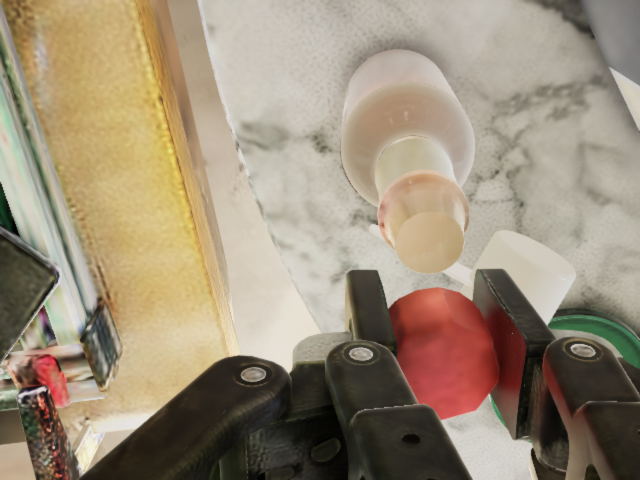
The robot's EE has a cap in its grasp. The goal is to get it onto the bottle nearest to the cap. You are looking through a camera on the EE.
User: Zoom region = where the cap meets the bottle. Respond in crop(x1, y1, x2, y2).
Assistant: crop(330, 150, 580, 400)
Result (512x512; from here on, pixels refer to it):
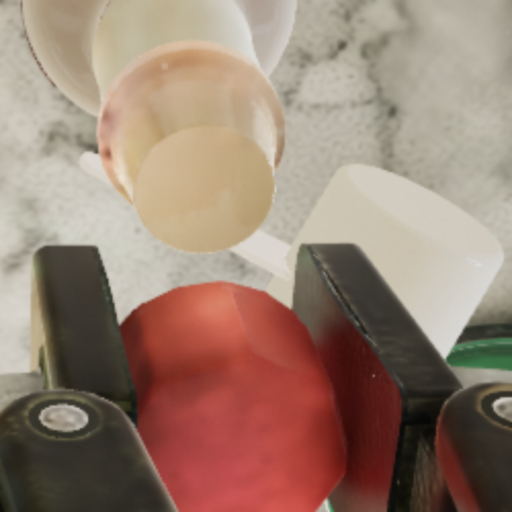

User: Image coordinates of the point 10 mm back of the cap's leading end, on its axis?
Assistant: (221, 434)

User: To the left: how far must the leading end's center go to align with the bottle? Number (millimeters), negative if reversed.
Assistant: -4.3

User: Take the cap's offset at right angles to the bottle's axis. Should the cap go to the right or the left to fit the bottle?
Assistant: It should go to the right.

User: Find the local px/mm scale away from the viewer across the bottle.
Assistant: 7.2

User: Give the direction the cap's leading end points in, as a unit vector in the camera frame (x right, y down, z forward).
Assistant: [-0.04, -0.45, 0.89]

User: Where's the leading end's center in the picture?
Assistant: (204, 379)

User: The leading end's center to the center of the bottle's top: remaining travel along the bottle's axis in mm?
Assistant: 34.9 mm

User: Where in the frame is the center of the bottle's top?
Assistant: (204, 190)

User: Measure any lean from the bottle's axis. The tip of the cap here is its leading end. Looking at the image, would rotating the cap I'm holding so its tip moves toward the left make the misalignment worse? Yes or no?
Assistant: Yes

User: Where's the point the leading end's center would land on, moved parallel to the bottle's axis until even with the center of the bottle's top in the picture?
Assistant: (180, 241)

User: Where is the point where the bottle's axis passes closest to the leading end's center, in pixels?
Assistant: (234, 320)

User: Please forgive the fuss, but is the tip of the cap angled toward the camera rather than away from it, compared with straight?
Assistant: Yes

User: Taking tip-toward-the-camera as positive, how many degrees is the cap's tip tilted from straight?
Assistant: 5 degrees

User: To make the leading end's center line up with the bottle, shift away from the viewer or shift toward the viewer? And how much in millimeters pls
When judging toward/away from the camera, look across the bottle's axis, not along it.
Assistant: toward, 6.4 mm

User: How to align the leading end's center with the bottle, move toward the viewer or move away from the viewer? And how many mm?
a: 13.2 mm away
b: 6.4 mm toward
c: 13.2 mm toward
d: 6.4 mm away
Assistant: b

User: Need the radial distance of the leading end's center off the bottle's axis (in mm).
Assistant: 7.7 mm
